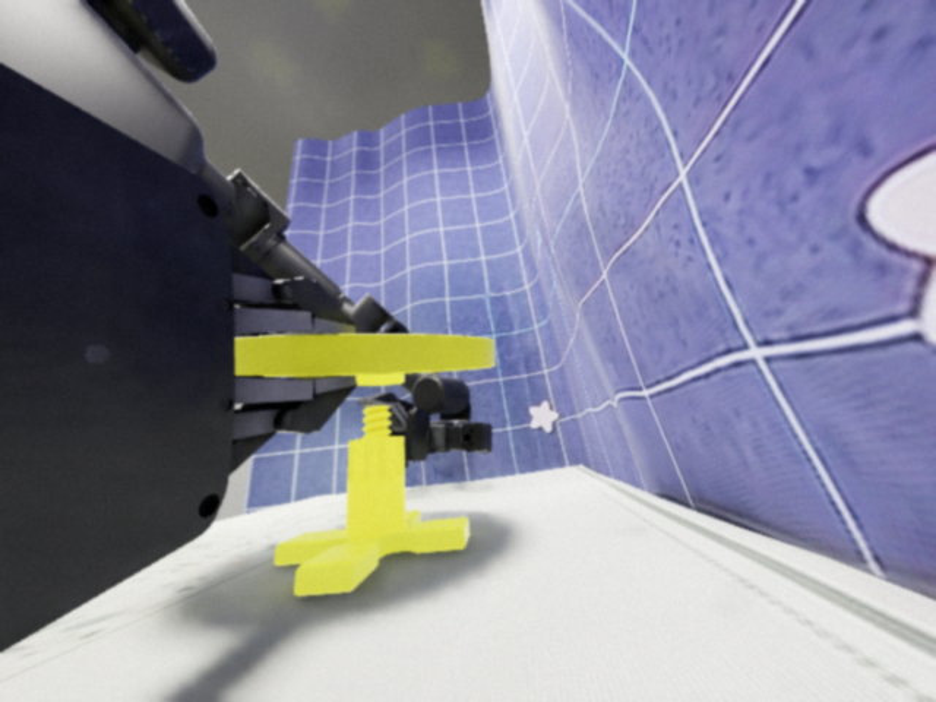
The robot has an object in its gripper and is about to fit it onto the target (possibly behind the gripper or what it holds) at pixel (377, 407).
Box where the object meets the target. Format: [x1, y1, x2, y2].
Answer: [290, 320, 440, 470]
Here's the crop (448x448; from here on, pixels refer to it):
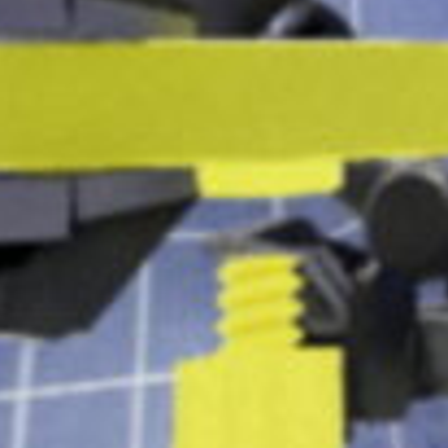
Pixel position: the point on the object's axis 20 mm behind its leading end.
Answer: (265, 118)
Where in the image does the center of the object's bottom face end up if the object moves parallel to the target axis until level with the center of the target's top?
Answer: (266, 262)
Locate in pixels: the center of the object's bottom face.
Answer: (266, 190)
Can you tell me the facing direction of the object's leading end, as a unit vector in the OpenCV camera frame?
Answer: [0.02, 1.00, -0.02]
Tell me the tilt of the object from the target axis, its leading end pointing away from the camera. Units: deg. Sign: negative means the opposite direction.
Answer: 19
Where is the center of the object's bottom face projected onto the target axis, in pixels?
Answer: (260, 190)
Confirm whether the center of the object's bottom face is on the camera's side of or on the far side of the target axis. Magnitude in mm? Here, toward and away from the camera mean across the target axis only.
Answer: Can't tell exactly from this view: somewhere between 10 mm to the camera's side and 19 mm to the far side. I'd look again from closer, or from another side.
